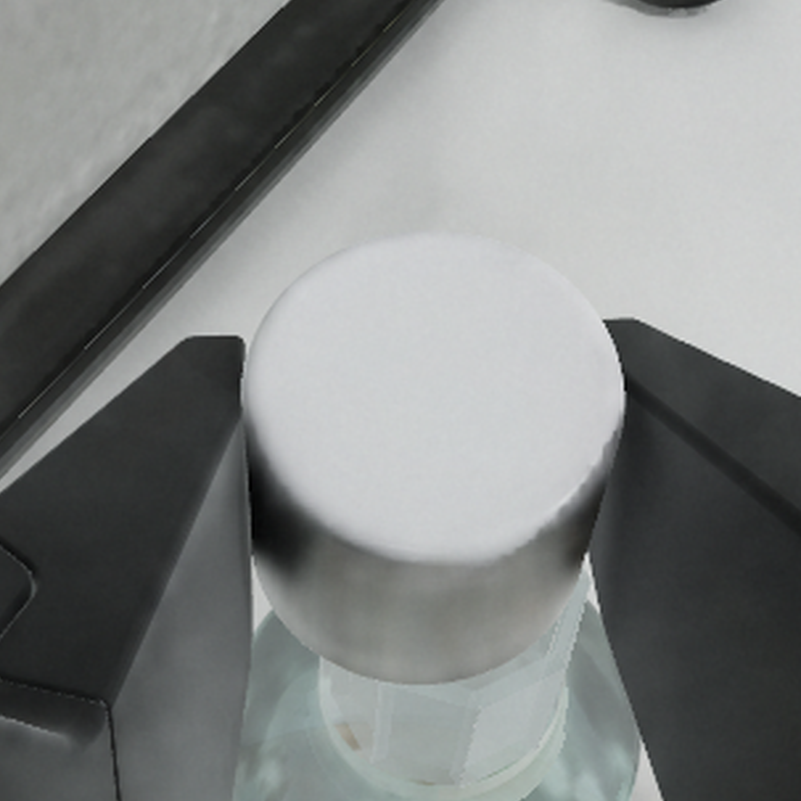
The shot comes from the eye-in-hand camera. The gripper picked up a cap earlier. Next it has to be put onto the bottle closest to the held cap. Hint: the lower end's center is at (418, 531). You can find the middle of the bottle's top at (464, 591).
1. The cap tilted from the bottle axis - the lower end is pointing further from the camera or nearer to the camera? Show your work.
If it were straight, the cap would be seen about 28° from end-on
It's seen about 25° from end-on
Its tail end leans 28 - 25 = 3° nearer to the camera, so its lower end points further from the camera
So: Further
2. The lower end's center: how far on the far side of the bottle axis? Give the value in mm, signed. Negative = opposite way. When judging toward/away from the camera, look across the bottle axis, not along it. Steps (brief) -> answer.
Lower end at (418, 531), bottle at (464, 591)
Gap along the axis ≈ 3.5 mm
Pushed straight on, it lands at (415, 554)
Its miss has a component of 30.2 px further from the camera
Scale that way ≈ 12.58 px/mm
Offset = 30.2 / 12.58 = 2.4 mm
So: +2.4
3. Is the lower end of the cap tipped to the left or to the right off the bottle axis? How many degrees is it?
0°
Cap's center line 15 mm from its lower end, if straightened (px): (432, 418)
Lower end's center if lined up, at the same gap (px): (468, 570)
